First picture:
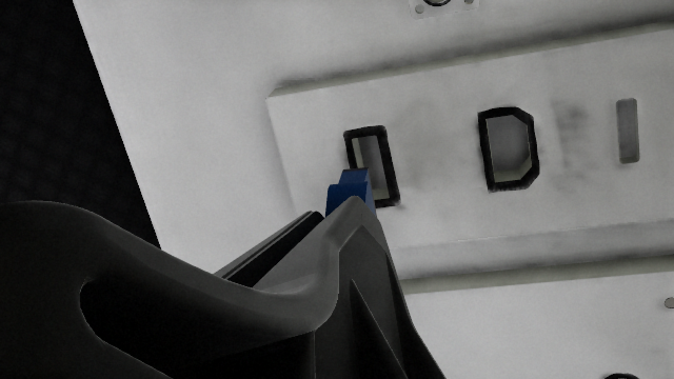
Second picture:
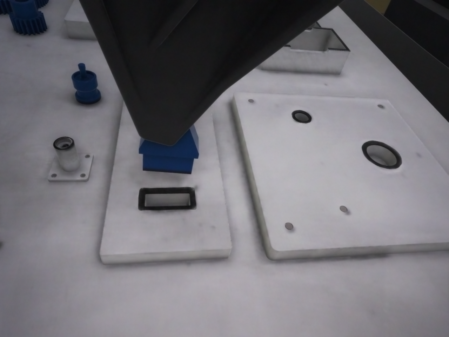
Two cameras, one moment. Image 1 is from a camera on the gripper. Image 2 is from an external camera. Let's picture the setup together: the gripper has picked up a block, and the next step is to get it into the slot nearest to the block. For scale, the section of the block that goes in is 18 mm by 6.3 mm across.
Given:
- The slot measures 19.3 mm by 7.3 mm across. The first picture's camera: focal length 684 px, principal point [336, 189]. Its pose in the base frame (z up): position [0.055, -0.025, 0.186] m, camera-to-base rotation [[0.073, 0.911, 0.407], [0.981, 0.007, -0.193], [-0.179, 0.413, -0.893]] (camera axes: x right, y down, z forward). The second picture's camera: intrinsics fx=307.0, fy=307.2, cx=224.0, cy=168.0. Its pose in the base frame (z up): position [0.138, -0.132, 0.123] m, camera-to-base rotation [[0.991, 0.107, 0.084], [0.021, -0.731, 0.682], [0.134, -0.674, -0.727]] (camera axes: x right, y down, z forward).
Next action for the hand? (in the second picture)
Swing the block's rear end 4° left, pivoting on its leading end. Roll it 3° counterclockwise, as seen from its rear end. Move the block 0.5 mm towards the camera. Then slide it straight in.
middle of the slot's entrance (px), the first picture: [370, 169]
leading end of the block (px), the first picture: [361, 200]
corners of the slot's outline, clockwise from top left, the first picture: [350, 138], [376, 134], [390, 199], [364, 202]
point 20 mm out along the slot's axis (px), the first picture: [359, 200]
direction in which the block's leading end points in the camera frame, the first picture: [0.16, -0.47, 0.87]
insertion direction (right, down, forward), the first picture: [0.18, -0.41, 0.89]
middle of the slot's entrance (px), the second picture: [167, 199]
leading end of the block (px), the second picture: [167, 166]
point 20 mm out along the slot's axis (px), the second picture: [167, 167]
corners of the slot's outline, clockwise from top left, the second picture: [145, 192], [189, 192], [190, 205], [144, 206]
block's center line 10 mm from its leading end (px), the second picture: [169, 147]
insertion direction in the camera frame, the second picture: [-0.13, 0.67, 0.73]
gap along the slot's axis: 20.3 mm
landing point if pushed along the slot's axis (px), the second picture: [167, 198]
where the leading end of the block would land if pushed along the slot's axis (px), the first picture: [372, 169]

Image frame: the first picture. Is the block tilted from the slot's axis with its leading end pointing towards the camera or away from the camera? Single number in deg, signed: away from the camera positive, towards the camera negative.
-3
